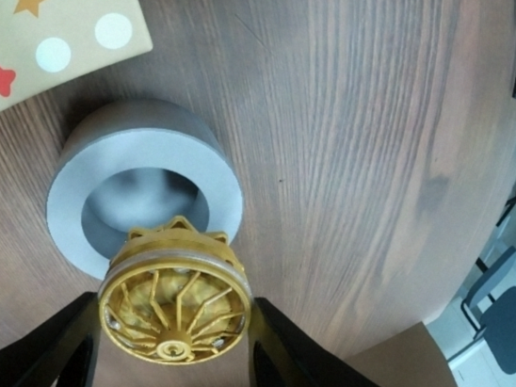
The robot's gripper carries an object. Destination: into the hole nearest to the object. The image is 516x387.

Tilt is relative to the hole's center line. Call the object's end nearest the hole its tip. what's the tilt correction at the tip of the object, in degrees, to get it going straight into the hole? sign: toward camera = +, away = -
+11°
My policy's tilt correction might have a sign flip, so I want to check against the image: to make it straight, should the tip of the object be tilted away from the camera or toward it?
The tip should be tilted toward the camera.
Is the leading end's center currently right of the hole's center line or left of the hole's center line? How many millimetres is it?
9.0 mm right
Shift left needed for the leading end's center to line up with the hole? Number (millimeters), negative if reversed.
9.0
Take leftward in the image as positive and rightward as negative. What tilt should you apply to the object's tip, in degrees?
8°
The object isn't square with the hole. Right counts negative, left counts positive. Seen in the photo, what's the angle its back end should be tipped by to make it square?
-8°
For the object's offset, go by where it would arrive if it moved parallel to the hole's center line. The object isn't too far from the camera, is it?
Yes, it is.
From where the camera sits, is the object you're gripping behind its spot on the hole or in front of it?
Behind
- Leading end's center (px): (176, 273)
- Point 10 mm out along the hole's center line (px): (147, 240)
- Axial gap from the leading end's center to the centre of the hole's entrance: 19.9 mm
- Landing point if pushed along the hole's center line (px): (169, 237)
